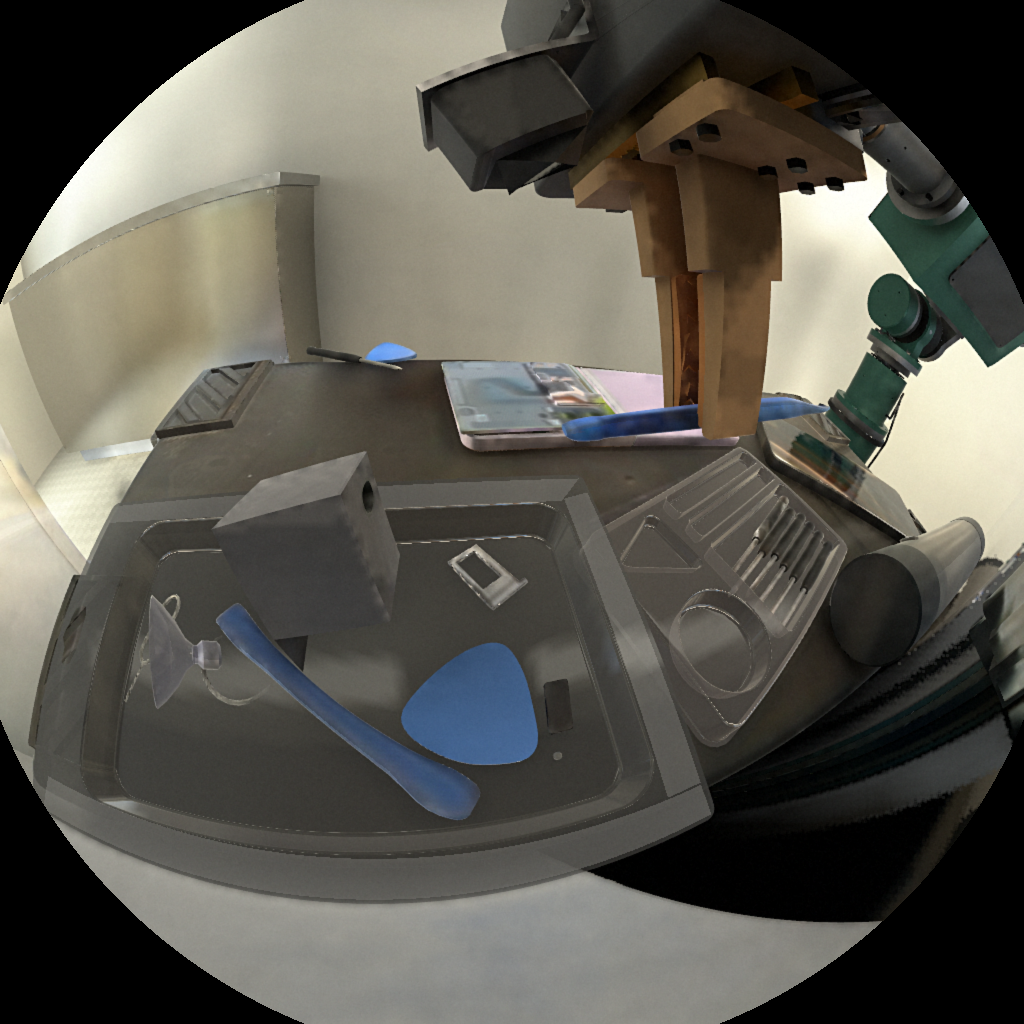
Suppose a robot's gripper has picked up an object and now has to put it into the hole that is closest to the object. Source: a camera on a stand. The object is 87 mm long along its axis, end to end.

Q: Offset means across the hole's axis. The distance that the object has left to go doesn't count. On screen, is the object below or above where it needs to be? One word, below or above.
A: above
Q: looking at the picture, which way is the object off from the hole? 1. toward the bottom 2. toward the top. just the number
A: 2
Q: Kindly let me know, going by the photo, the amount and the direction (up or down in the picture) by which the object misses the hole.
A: Up, 4.7 mm
